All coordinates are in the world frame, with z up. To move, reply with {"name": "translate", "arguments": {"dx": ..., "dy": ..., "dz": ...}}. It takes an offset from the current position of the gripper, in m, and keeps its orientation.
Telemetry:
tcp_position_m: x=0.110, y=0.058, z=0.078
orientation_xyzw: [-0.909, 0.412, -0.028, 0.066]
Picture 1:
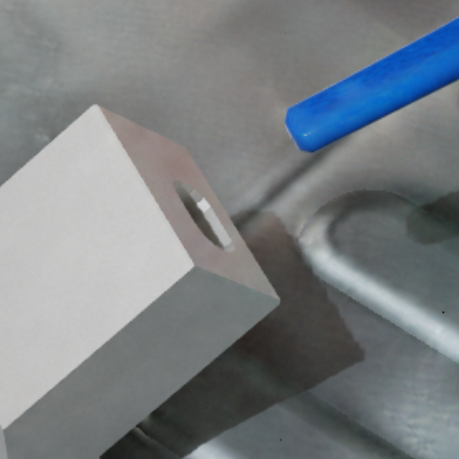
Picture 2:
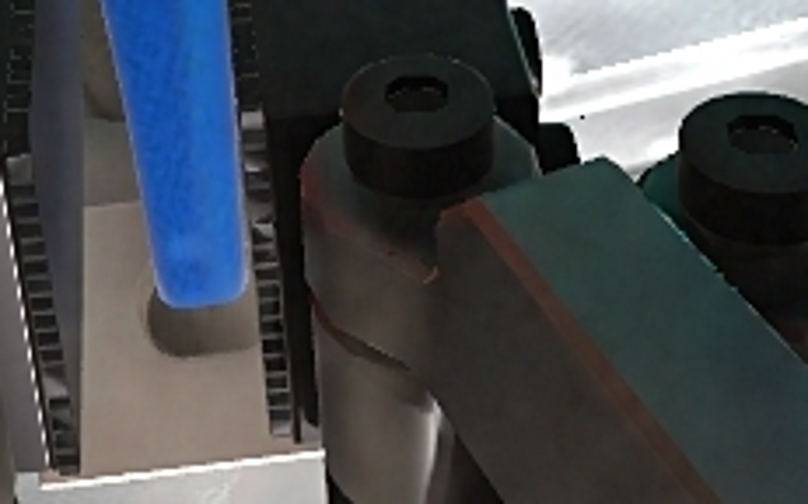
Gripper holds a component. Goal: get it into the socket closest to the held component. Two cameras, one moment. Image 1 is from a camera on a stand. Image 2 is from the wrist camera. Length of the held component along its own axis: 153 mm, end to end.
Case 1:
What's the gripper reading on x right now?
0.110 m
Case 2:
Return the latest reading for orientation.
[-0.909, 0.412, -0.028, 0.066]
